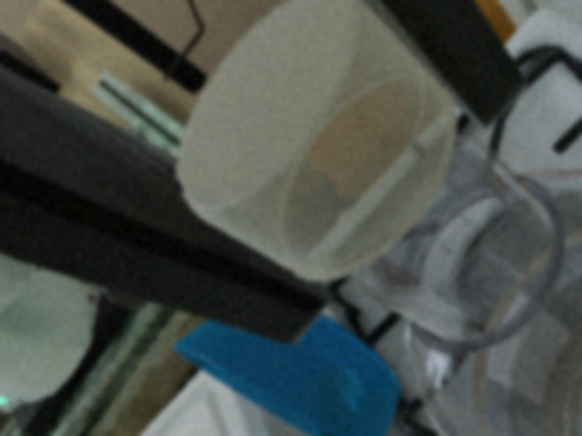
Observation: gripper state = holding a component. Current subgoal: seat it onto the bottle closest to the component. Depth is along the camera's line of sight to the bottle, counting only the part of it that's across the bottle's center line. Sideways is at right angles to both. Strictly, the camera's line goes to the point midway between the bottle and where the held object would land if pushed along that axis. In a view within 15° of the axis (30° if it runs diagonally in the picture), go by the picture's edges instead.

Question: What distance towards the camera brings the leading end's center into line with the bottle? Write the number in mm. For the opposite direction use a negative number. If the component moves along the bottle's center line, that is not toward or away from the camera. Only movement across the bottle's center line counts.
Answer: 0.7

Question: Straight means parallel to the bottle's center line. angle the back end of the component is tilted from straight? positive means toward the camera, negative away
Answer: -3°

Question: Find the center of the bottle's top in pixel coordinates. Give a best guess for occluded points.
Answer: [429, 222]

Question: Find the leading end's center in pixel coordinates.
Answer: [359, 172]

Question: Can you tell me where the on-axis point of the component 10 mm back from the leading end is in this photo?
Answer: [287, 115]

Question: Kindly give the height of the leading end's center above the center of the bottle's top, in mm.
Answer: 11.8 mm

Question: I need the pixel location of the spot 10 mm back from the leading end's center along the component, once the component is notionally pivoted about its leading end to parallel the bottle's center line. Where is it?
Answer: [289, 116]

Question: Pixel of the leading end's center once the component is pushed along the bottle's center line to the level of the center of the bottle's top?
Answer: [424, 223]
